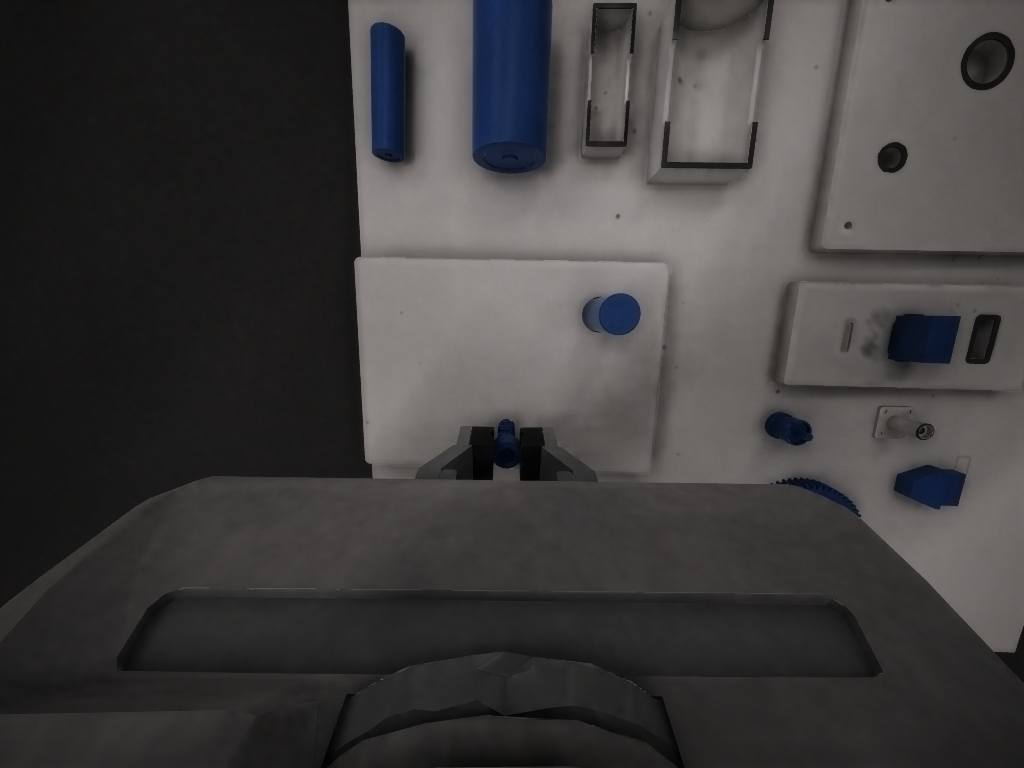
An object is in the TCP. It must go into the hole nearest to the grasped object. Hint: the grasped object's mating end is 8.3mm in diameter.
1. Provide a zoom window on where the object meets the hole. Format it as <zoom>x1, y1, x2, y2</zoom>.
<zoom>470, 380, 570, 480</zoom>
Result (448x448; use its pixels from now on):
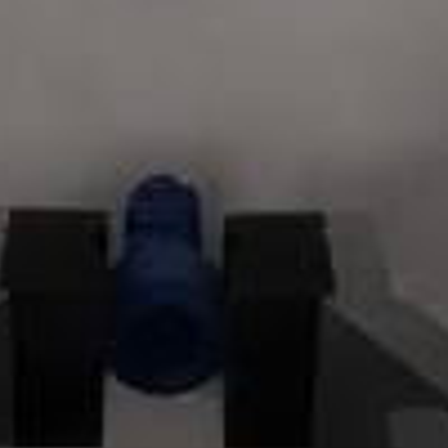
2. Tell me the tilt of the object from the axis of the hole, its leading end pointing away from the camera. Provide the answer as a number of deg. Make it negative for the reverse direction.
-7
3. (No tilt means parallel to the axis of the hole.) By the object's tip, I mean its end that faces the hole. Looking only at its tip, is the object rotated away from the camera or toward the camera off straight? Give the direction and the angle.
Toward the camera, 7°
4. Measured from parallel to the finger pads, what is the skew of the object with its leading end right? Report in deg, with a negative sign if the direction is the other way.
-1
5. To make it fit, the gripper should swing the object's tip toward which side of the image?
Right
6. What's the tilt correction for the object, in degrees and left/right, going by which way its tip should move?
4° right
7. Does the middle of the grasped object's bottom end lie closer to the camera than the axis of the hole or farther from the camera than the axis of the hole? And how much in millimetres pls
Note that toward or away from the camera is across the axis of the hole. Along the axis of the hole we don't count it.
Closer, 2.2 mm
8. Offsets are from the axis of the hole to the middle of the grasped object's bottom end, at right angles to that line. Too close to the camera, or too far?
Too close.
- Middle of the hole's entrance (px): (164, 213)
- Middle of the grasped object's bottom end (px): (163, 212)
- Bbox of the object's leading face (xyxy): [126, 178, 201, 245]
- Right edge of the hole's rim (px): (202, 219)
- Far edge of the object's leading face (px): (158, 245)
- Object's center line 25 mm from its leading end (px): (165, 320)
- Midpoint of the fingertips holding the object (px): (165, 261)
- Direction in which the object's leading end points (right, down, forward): [-0.02, -0.31, 0.95]
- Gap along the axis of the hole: 6.4 mm
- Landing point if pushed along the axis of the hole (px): (166, 195)
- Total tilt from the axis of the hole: 8°
